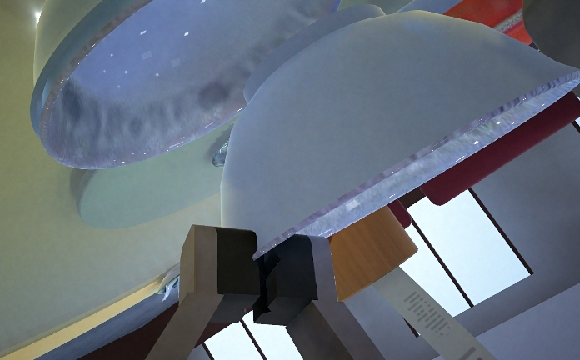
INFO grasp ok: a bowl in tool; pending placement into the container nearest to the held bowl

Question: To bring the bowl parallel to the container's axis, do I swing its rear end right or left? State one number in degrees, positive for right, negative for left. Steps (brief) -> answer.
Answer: Leading end at [313, 58]
30 mm back along its center line: [362, 139]
If it were straight, that would be at [368, 136]
The difference has a component of 6.7 px left
At about 3.39 px/mm, that's 6.7 / 3.39 = 2.0 mm
Its rear end leans asin(2.0 / 30) = 4° that way, so its leading end points right
=> 4
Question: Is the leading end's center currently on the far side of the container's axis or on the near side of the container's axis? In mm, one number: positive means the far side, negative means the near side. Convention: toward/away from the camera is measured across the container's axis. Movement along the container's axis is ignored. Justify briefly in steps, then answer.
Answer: Leading end at [313, 58], container at [205, 74]
Gap along the axis ≈ 20.9 mm
Pushed straight in, it lands at [276, 6]
Its miss has a component of 13.6 px to the near side
Scale that way ≈ 1.25 px/mm
Offset = 13.6 / 1.25 = 10.9 mm
=> -10.9
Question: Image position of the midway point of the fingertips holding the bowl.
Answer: [252, 236]
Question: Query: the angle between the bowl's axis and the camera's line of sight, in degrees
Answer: 71
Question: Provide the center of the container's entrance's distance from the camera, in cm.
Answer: 19.5 cm
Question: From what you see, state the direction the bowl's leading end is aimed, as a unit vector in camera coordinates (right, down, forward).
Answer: [-0.48, -0.86, 0.18]
